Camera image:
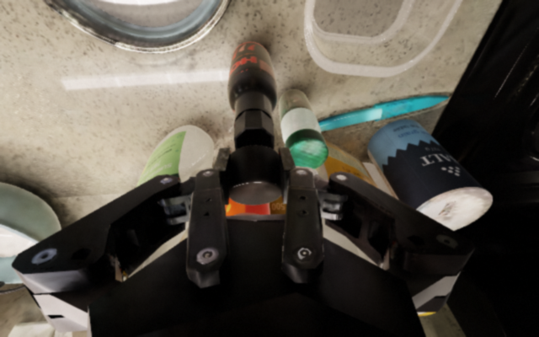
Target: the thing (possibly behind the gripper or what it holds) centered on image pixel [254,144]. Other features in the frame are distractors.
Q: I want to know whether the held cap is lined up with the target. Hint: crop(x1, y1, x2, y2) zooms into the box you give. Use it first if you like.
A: crop(210, 100, 320, 210)
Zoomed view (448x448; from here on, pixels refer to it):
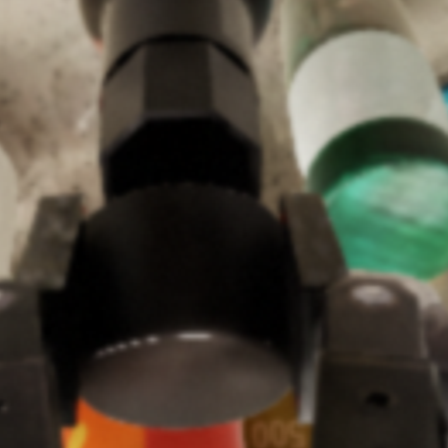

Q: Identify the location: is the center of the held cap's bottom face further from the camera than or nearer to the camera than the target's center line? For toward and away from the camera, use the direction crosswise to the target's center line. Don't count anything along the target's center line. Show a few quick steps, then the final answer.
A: Leading end at x=181, y=246, target at x=181, y=178
Gap along the axis ≈ 11.1 mm
Pushed straight on, it lands at x=180, y=204
Its miss has a component of 25.5 px further from the camera
Scale that way ≈ 4.7 px/mm
Offset = 25.5 / 4.7 = 5.4 mm
Answer: further

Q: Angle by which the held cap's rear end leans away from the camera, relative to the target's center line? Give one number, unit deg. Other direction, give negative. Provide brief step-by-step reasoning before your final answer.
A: If it were straight, the held cap would be seen about 41° from end-on
It's seen about 56° from end-on
Its rear end leans 56 - 41 = 15° further from the camera, so its leading end points nearer to the camera
Answer: 15
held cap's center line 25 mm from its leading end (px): x=183, y=385
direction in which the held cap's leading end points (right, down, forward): [-0.05, -0.84, 0.53]
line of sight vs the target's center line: 37°
